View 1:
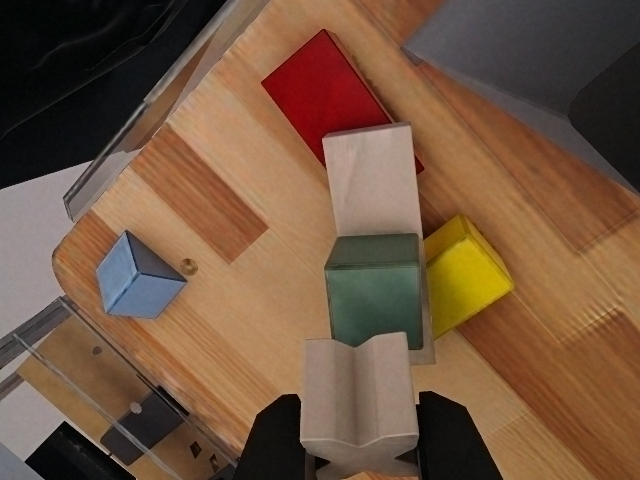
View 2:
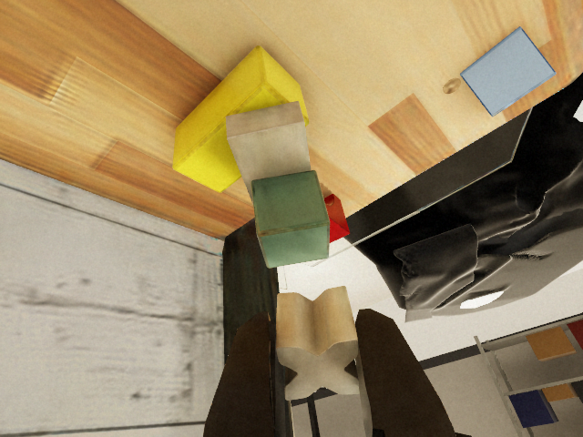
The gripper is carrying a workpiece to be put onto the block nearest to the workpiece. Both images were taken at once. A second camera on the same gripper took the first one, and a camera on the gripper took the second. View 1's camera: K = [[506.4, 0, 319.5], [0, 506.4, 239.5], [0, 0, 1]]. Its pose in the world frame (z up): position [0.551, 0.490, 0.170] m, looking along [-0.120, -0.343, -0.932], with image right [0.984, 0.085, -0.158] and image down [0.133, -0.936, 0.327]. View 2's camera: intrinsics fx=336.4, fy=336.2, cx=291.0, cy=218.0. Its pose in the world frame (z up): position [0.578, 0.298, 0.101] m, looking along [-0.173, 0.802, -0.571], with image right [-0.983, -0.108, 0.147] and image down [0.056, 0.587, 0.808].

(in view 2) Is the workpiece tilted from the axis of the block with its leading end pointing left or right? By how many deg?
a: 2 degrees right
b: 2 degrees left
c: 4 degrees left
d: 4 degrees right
d
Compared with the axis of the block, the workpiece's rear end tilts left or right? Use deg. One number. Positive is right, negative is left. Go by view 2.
-4
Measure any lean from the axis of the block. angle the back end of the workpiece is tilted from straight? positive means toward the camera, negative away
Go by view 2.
+28°
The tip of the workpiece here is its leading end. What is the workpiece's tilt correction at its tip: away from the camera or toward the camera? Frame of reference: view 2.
The tip needs 28° toward the camera.
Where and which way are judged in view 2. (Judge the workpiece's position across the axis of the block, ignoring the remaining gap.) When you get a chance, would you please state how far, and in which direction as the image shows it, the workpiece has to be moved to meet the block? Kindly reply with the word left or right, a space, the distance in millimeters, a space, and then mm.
left 2.2 mm
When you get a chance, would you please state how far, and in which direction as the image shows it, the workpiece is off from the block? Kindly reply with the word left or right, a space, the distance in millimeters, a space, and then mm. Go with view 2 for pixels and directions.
right 2.2 mm
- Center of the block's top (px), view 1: (374, 309)
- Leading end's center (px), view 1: (358, 361)
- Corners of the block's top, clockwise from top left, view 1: (322, 265), (420, 262), (424, 352), (332, 352)
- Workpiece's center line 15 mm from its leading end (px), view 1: (361, 418)
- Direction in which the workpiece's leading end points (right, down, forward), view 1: [0.01, -0.72, 0.69]
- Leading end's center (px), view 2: (314, 314)
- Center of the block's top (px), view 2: (296, 248)
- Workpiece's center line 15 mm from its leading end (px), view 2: (317, 347)
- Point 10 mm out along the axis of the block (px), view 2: (300, 269)
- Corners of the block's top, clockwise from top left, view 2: (256, 235), (331, 222), (329, 259), (267, 269)
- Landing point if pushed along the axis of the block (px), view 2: (301, 247)
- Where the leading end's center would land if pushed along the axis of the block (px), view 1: (366, 309)
